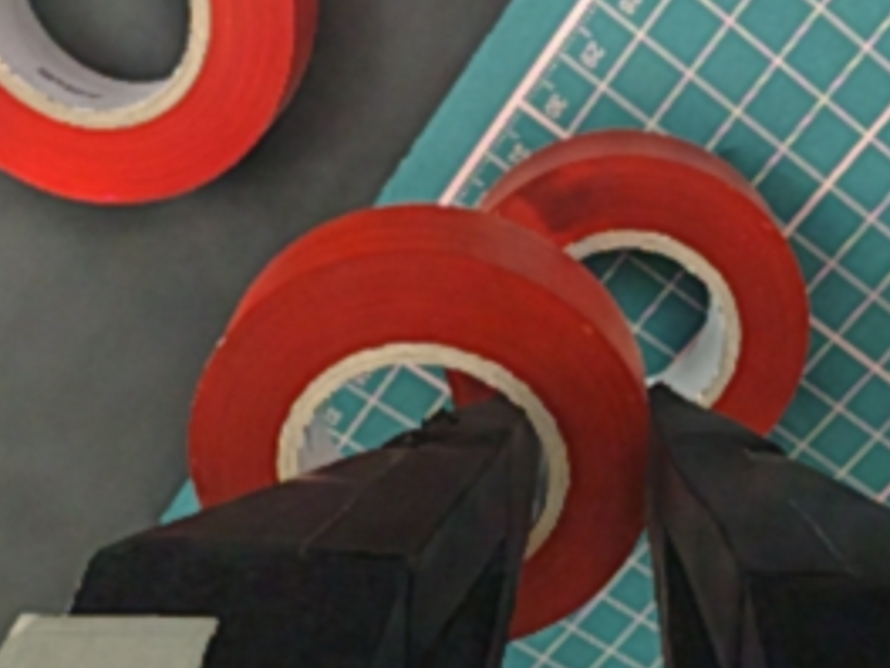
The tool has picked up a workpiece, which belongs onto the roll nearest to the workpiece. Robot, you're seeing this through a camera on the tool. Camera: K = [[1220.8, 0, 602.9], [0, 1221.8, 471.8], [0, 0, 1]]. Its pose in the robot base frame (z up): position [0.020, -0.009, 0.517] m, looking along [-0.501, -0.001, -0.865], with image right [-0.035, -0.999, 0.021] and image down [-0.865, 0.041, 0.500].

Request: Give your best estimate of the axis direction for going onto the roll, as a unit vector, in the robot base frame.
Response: [0.00, 0.00, -1.00]
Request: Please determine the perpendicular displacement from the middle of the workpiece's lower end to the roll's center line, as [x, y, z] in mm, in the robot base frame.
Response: [-3.5, -27.1, 0.0]
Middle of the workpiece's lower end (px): (438, 407)
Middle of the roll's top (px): (623, 343)
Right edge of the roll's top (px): (809, 356)
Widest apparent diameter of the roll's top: 374 px
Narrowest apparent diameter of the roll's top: 341 px
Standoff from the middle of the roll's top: 27.1 mm
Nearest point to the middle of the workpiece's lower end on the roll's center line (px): (630, 421)
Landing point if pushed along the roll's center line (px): (454, 330)
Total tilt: 1°
